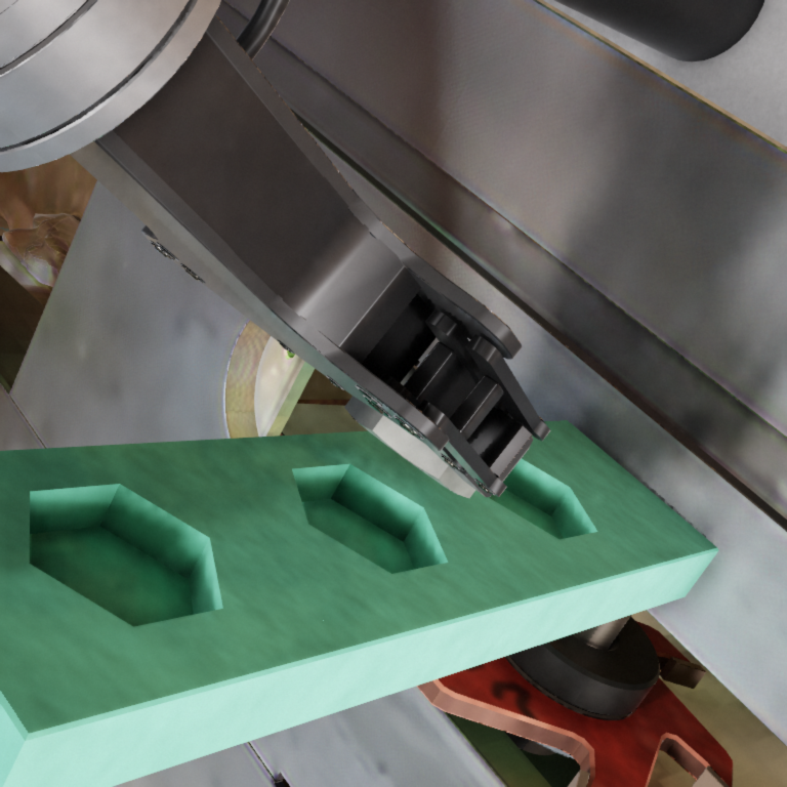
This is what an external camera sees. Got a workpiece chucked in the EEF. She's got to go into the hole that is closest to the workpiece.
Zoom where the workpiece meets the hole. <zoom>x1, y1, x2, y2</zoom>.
<zoom>220, 360, 510, 650</zoom>
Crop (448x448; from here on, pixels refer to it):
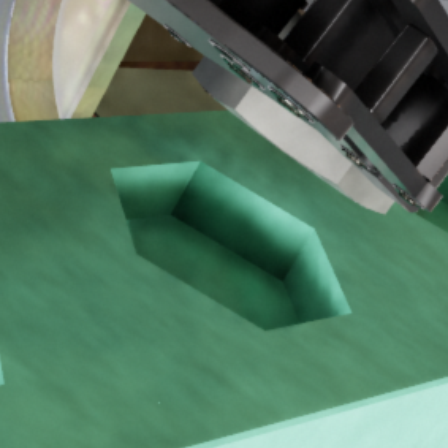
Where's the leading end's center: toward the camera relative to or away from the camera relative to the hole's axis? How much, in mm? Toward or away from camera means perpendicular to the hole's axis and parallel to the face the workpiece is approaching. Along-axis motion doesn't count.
away, 13.5 mm
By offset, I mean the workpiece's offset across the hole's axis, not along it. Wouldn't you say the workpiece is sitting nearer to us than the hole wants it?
No
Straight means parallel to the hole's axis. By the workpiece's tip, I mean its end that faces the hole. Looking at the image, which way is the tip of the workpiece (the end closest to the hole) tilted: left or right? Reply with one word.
left
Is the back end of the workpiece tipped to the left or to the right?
right
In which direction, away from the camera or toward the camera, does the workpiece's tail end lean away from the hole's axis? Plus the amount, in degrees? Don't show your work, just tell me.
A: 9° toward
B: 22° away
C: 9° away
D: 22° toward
B
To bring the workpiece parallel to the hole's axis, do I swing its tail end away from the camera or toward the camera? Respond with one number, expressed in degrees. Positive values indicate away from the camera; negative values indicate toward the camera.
-22
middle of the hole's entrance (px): (230, 240)
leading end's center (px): (285, 147)
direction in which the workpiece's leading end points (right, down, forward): [-0.59, 0.81, 0.00]
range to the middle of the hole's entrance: 28.7 cm
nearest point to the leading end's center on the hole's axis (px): (266, 179)
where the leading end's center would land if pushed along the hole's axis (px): (250, 207)
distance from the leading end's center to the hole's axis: 13.5 mm
